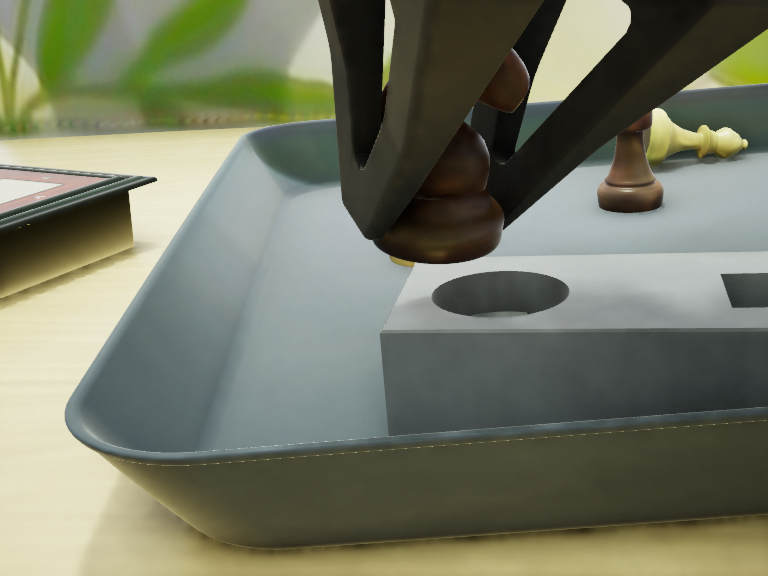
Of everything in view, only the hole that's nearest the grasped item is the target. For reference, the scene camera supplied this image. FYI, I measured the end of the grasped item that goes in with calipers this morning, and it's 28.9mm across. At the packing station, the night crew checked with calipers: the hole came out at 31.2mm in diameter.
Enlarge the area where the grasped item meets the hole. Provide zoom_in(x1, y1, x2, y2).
zoom_in(290, 0, 730, 440)
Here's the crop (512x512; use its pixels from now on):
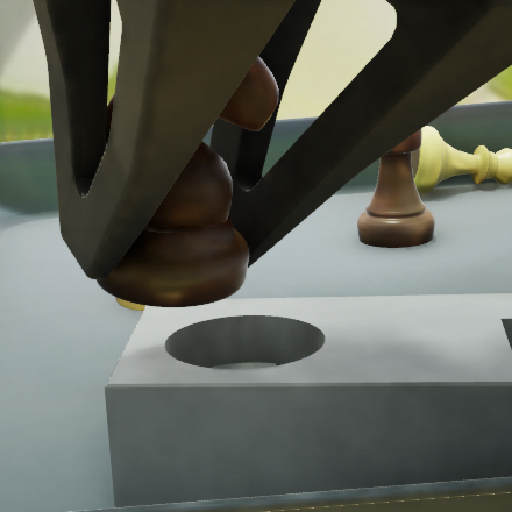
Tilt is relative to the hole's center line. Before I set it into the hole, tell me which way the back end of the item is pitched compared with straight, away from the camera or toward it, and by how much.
Toward the camera by 7°
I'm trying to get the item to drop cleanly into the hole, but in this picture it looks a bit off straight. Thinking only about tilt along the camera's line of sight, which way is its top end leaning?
Toward the camera
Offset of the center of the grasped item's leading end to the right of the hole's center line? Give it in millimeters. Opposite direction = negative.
-13.5
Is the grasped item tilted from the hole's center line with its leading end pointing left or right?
left
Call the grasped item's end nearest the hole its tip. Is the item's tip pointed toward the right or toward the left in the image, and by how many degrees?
Toward the left, 5°
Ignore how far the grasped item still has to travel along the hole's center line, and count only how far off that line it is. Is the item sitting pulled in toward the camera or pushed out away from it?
Pulled in toward the camera, 8.5 mm.
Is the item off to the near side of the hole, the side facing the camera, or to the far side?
near
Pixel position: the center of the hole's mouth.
[244, 340]
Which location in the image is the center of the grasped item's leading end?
[169, 277]
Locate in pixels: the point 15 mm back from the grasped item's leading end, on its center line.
[171, 200]
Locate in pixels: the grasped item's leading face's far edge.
[170, 249]
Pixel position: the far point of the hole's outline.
[240, 315]
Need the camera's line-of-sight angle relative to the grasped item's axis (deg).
67°
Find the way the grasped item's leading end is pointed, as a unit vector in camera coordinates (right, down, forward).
[0.00, 0.90, 0.44]
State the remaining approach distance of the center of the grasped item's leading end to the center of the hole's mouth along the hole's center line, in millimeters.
16.2 mm
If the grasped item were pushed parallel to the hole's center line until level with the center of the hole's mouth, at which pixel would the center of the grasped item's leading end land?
[175, 359]
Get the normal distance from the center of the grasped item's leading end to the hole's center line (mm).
15.9 mm
